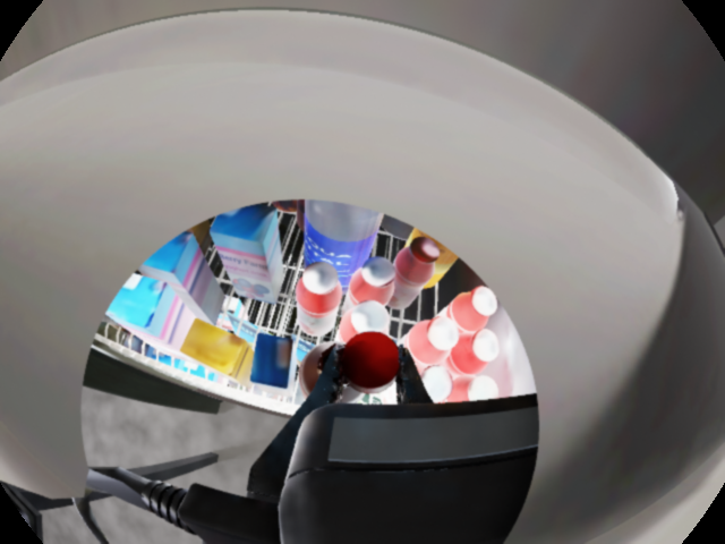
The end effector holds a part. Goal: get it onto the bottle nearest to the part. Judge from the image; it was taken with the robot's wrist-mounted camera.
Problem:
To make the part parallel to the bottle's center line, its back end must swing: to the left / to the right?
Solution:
Right

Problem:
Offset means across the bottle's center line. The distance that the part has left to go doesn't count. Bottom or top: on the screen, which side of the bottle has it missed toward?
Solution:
bottom

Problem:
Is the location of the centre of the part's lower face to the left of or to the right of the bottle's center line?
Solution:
Right

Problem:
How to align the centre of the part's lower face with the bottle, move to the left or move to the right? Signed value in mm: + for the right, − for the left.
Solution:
-14.4

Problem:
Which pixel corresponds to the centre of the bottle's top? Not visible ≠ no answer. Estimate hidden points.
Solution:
[340, 363]

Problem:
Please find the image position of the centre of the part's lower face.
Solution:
[370, 365]

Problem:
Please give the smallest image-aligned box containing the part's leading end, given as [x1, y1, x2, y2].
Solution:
[341, 337, 399, 393]

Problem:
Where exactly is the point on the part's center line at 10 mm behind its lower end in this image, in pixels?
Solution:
[370, 361]

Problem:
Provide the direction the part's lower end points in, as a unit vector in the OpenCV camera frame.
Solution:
[0.01, 0.50, 0.87]

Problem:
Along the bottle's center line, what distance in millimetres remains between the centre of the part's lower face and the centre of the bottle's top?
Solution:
Unclear from nearly end-on: probably 4 to 22 mm. A side view would settle it.

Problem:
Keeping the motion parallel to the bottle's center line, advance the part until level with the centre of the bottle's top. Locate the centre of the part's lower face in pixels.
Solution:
[365, 369]
